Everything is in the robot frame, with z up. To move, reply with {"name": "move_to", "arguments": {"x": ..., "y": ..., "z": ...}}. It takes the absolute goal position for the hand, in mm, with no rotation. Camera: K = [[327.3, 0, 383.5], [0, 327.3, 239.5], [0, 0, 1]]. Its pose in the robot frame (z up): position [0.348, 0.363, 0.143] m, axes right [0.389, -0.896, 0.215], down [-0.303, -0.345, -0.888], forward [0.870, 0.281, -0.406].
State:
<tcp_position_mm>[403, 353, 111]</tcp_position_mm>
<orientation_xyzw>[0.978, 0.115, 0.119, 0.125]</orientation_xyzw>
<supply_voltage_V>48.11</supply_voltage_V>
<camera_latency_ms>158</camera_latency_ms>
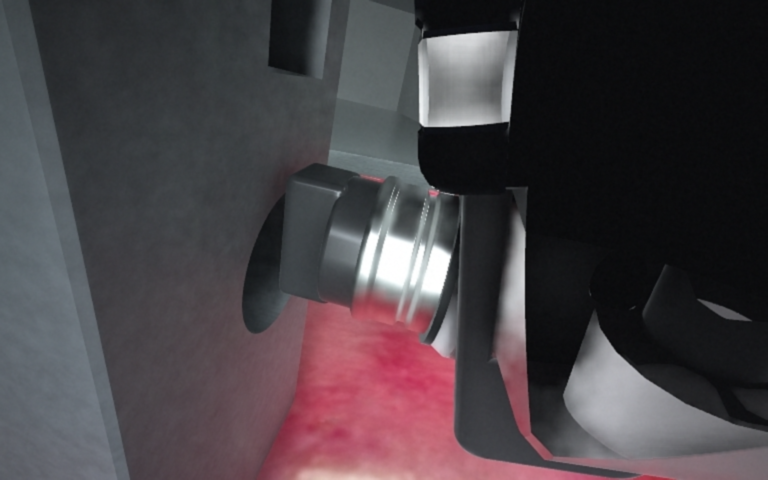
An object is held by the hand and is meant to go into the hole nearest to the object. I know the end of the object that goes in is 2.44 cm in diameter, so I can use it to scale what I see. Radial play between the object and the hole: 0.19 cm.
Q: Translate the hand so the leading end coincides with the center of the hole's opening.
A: {"name": "move_to", "arguments": {"x": 405, "y": 356, "z": 102}}
